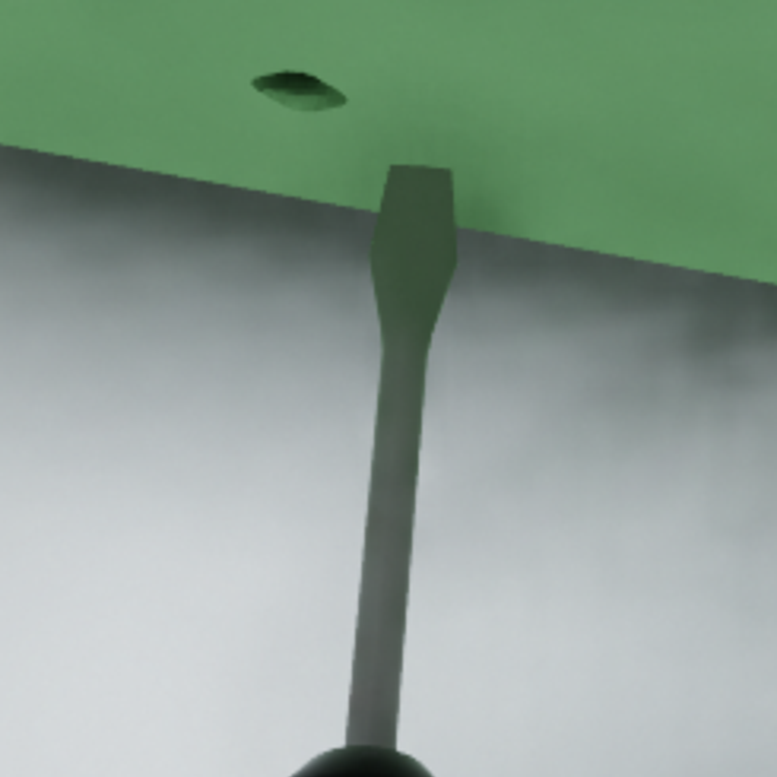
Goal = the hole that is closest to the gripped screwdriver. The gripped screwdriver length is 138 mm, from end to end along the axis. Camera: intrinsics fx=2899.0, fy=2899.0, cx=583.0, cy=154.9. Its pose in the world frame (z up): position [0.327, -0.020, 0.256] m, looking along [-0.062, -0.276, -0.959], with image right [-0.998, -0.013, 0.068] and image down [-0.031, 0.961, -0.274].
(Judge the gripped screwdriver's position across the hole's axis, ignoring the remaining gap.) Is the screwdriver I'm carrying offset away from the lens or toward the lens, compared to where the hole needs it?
It's offset toward the lens.
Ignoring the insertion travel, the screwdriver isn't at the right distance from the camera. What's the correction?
Move it farther from the camera.
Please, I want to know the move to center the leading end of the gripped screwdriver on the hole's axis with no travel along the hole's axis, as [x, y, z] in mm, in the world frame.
[9.8, -0.5, -3.1]
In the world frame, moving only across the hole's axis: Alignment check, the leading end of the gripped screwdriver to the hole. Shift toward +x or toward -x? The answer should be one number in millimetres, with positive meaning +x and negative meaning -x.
9.8
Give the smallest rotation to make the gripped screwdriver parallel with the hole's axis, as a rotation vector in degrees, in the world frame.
[1, 4, -8]
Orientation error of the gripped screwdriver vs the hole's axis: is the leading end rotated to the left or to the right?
Left
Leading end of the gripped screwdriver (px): (420, 168)
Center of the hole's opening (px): (299, 91)
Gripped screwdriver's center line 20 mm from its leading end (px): (400, 407)
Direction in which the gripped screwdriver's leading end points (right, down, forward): [0.02, -0.71, 0.71]
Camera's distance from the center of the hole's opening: 19.6 cm
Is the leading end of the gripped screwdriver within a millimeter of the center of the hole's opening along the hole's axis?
No
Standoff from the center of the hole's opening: 7.6 mm
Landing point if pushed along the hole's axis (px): (445, 89)
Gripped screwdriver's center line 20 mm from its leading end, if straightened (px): (348, 397)
